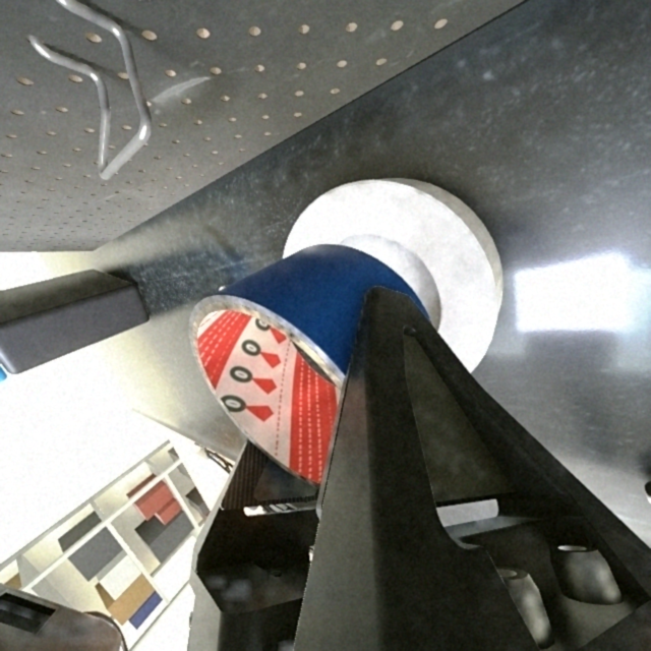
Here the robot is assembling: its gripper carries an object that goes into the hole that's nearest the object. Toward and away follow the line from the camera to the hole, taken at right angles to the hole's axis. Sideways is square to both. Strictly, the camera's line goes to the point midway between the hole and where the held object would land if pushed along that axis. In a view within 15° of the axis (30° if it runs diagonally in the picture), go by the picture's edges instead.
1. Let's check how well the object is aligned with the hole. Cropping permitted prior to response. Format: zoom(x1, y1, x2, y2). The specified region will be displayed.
zoom(200, 120, 570, 490)
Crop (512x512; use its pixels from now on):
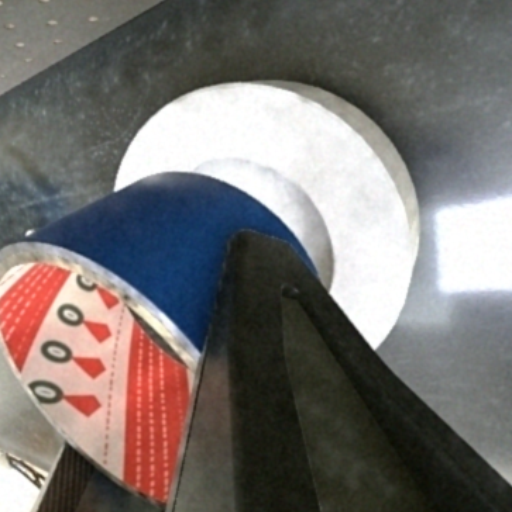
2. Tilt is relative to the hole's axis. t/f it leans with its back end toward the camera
false
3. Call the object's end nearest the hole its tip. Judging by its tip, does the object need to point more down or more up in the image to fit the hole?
down
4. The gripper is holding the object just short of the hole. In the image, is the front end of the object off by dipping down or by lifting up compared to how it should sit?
up
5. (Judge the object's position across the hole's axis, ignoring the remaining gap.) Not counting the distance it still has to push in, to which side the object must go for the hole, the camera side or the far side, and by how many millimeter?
To the far side, 9.5 mm.
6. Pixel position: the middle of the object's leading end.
(197, 296)
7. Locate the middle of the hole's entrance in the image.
(230, 257)
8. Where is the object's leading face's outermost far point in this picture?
(143, 341)
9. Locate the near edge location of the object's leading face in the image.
(287, 224)
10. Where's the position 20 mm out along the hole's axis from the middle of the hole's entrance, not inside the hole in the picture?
(207, 276)
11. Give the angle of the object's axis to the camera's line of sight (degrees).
46.5°
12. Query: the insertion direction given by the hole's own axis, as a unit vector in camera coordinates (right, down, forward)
[0.55, -0.42, 0.72]
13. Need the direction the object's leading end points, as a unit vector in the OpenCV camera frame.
[0.56, -0.49, 0.67]
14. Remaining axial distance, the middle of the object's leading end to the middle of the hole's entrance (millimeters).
42.2 mm
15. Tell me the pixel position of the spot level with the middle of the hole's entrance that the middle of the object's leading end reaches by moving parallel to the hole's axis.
(249, 251)
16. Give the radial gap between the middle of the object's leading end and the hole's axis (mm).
10.1 mm
